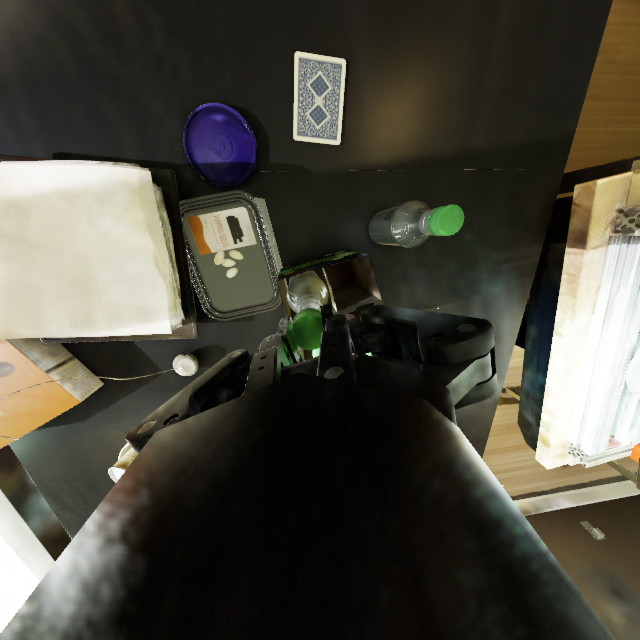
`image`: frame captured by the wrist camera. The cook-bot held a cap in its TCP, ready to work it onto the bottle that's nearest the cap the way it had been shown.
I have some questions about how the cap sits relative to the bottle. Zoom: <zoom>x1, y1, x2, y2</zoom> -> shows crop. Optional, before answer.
<zoom>250, 250, 350, 350</zoom>
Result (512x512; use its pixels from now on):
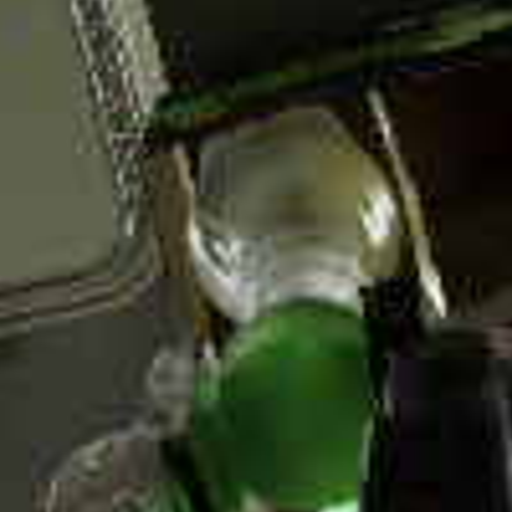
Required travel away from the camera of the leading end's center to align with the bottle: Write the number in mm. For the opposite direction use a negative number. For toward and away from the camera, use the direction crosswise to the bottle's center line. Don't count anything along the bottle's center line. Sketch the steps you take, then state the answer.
Leading end at [307, 379], bottle at [318, 322]
Gap along the axis ≈ 47.2 mm
Pushed straight on, it lands at [288, 287]
Its miss has a component of 40.6 px nearer to the camera
Scale that way ≈ 5.26 px/mm
Offset = 40.6 / 5.26 = 7.7 mm
Answer: 7.7
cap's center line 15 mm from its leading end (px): [309, 421]
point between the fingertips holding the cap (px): [309, 374]
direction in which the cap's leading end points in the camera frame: [-0.06, -0.35, 0.94]
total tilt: 3°
